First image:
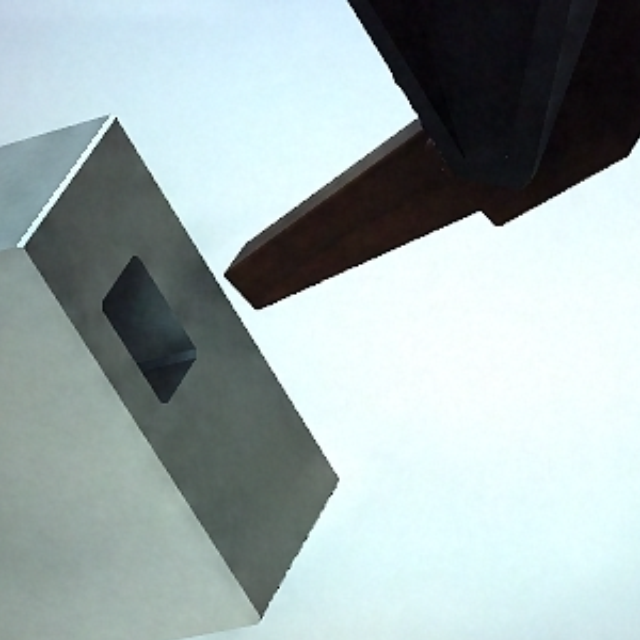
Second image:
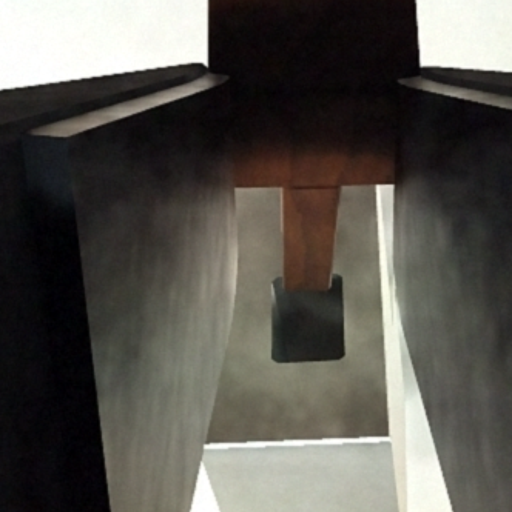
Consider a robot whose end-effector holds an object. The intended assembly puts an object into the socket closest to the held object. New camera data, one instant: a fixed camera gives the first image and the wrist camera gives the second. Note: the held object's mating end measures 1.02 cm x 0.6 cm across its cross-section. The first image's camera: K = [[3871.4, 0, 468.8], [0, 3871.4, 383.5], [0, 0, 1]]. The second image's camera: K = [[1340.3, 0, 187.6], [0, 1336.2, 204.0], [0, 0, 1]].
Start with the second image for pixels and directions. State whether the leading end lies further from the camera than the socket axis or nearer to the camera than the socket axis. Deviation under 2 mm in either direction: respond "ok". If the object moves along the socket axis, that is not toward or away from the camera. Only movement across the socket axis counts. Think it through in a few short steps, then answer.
The second image: leading end at [306, 271], socket at [307, 317]
The first image: leading end at [250, 278], socket at [150, 329]
Let g be the gap along the axis, d the offset away from the second image's camera, and s the offset to the right in the second image
s ≈ 0.9 mm
In the second image it looks 5.7 mm out along the axis: 0.55 g + 0.84 d = 5.7
In the first image it looks 11.5 mm out along the axis: 0.8 g + 0.35 d - 0.48 s = 11.5
Solving: g = 16.7 mm, d = -4.2 mm
So: Nearer
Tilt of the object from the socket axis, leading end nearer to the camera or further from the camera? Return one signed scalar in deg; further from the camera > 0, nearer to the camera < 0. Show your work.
If it were straight, the object would be seen about 35° from end-on
It's seen about 19° from end-on
Its back end leans 35 - 19 = 16° nearer to the camera, so its leading end points further from the camera
So: 16
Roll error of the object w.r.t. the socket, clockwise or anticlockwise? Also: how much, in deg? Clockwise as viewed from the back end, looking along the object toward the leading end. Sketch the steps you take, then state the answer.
Across its leading end, its midline runs from [282, 272] to [330, 271]
Matched to the socket, that would run from [282, 271] to [330, 271]
So it's rolled about 0°
So: 0°
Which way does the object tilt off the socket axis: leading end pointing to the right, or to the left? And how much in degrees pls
4° left
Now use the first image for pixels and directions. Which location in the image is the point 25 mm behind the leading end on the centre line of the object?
[397, 192]
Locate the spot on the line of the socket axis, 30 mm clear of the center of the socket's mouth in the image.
[374, 273]
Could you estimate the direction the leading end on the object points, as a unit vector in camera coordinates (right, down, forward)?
[-0.64, 0.33, 0.70]
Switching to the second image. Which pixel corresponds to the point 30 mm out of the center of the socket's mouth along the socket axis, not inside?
[282, 183]
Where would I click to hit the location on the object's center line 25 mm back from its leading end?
[308, 195]
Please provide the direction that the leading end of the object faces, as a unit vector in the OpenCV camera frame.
[0.07, 0.38, 0.92]
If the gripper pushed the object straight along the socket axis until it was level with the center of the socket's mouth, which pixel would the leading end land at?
[318, 340]
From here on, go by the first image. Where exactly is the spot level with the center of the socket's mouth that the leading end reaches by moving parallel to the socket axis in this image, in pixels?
[127, 309]
